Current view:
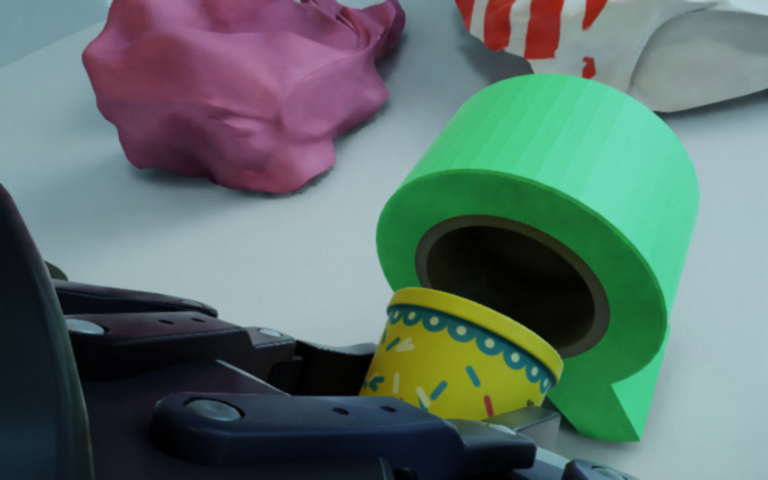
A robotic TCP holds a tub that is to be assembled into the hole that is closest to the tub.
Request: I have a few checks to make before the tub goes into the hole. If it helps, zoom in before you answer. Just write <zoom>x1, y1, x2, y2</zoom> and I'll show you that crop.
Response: <zoom>370, 120, 660, 410</zoom>
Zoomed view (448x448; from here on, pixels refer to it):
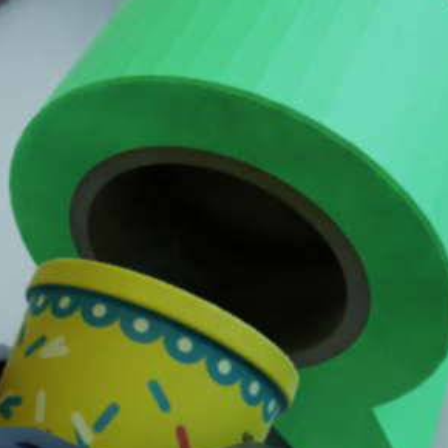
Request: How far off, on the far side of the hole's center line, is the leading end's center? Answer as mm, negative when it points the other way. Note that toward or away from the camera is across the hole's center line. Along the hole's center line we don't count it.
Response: -0.8
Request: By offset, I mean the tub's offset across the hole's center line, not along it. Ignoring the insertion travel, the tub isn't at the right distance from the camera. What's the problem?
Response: It's too close to the camera.
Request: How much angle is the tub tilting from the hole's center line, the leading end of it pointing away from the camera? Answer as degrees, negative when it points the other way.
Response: -18
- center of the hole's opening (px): (209, 266)
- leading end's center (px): (162, 327)
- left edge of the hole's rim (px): (88, 205)
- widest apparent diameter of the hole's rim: 276 px
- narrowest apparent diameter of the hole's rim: 169 px
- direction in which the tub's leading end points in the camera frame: [0.43, -0.84, 0.34]
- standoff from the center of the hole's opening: 16.9 mm
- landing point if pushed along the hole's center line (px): (198, 257)
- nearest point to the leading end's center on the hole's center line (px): (173, 336)
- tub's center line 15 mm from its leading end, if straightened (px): (125, 397)
